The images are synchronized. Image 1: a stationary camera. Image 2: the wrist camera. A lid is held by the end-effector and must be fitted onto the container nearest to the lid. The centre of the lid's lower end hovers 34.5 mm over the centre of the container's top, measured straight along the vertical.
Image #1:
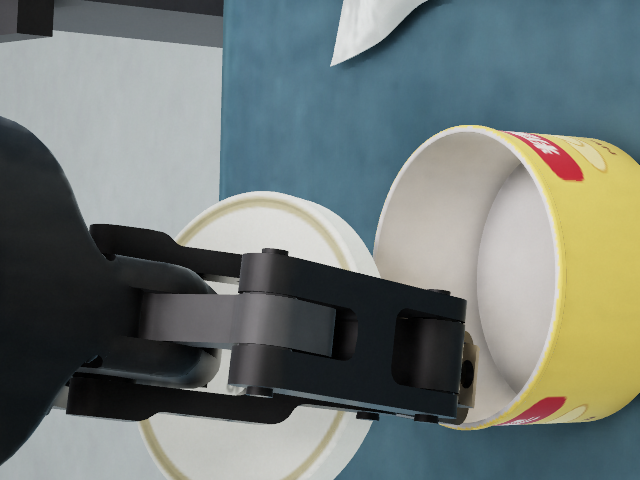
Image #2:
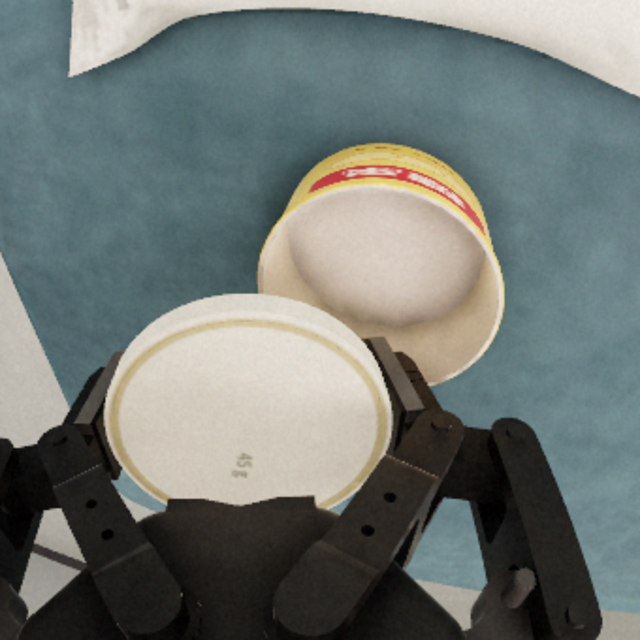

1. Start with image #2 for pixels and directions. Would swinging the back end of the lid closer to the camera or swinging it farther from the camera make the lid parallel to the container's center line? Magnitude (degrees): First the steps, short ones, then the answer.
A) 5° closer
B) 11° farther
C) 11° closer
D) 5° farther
Leading end at x=248, y=418
10 mm back along its center line: x=247, y=444
If it were straight, that would be at x=237, y=447
The difference has a component of 4.1 px closer to the camera
At about 2.17 px/mm, that's 4.1 / 2.17 = 1.9 mm
Its back end leans asin(1.9 / 10) = 11° that way, so its leading end points farther from the camera
So: B
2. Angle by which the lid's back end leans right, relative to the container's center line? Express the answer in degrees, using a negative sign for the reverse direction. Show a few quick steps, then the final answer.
Leading end at x=248, y=418
10 mm back along its center line: x=247, y=444
If it were straight, that would be at x=237, y=447
The difference has a component of 9.3 px right
At about 3.86 px/mm, that's 9.3 / 3.86 = 2.4 mm
Its back end leans asin(2.4 / 10) = 14° that way, so its leading end points left
So: +14
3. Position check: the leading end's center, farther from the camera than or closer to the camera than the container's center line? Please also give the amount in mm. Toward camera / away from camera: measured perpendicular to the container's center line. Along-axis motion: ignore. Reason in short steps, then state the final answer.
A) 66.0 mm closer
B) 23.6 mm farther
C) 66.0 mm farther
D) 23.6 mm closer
Image #2: leading end at x=248, y=418, container at x=378, y=302
Image #1: leading end at x=265, y=352, container at x=458, y=277
Let g be the gap along the axis, d the offset away from image #2's camera, and s the offset to the right in image #2
s ≈ -25.9 mm
In image #2 it looks 35.8 mm out along the axis: 0.58 g + 0.8 d + 0.13 s = 35.8
In image #1 it looks 19.0 mm across the axis (down is positive): 0.99 d + 0.17 s = 19.0
Solving: g = 34.9 mm, d = 23.6 mm
So: B
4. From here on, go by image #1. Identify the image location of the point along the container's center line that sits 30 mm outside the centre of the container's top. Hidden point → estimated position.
x=352, y=275
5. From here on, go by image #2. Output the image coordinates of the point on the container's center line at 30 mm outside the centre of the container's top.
x=367, y=375
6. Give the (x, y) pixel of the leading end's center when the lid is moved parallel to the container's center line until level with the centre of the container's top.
x=279, y=337
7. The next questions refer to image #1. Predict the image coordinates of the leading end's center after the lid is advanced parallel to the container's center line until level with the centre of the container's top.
x=383, y=351
